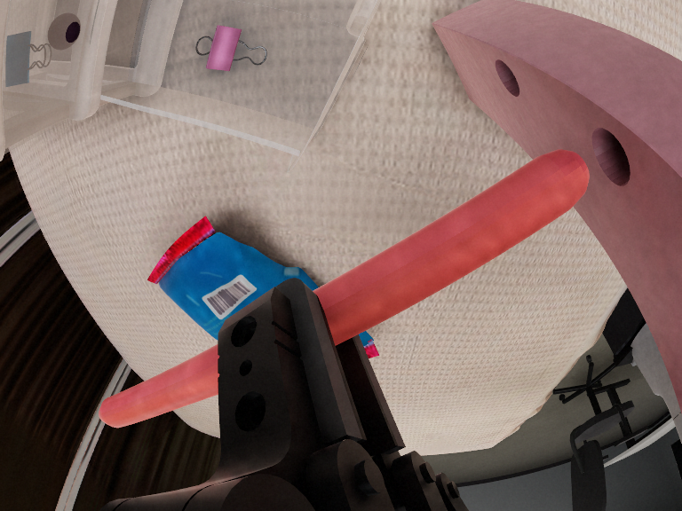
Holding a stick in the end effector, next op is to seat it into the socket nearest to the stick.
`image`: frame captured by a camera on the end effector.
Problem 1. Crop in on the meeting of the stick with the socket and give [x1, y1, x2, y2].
[380, 30, 680, 330]
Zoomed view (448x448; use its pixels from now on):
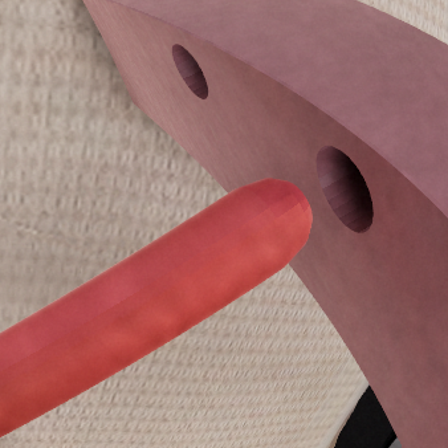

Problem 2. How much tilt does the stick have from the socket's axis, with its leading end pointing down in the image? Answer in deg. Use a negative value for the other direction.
-3

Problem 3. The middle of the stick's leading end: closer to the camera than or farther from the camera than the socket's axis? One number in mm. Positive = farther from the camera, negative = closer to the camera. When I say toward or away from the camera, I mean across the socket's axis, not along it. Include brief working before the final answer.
Leading end at (293, 205), socket at (343, 189)
Gap along the axis ≈ 9.6 mm
Pushed straight in, it lands at (333, 183)
Its miss has a component of 6.8 px farther from the camera
Scale that way ≈ 2.67 px/mm
Offset = 6.8 / 2.67 = 2.5 mm
Final answer: 2.5

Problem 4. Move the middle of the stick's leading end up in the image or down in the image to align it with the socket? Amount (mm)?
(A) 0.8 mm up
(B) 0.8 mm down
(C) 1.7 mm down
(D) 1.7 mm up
C

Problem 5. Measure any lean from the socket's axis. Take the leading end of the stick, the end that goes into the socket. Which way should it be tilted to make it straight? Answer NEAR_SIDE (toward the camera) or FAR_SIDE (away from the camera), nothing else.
NEAR_SIDE

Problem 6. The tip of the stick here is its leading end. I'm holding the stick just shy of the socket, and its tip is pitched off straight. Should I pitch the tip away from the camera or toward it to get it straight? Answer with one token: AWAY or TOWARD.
TOWARD

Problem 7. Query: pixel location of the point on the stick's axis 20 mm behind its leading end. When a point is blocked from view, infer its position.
(209, 259)

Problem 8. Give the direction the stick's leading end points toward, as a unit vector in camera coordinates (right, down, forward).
[0.85, -0.49, -0.20]

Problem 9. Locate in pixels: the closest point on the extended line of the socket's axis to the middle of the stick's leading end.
(304, 212)

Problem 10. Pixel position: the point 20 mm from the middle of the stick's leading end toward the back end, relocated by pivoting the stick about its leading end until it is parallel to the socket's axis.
(199, 256)
